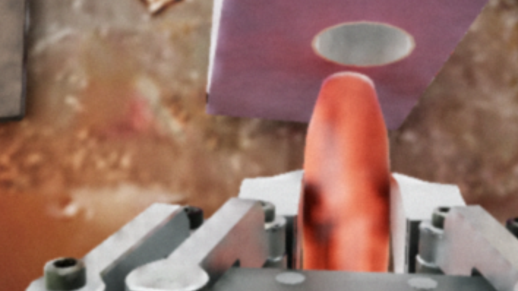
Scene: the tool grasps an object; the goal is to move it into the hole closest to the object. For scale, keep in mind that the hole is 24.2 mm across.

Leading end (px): [347, 86]
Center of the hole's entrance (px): [363, 45]
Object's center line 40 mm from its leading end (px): [346, 224]
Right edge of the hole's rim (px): [411, 45]
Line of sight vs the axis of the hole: 64°
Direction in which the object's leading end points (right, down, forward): [0.05, -0.85, 0.52]
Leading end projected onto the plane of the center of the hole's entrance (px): [348, 66]
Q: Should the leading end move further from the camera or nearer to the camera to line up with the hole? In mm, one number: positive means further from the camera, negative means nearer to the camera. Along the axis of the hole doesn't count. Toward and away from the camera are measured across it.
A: -12.7
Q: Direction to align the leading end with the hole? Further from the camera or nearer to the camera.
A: Nearer
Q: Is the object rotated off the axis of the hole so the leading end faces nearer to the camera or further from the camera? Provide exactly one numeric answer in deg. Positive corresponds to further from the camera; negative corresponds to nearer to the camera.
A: +9
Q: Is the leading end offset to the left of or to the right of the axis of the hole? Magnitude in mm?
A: Left, 3.9 mm
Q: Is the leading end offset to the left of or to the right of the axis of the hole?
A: Left
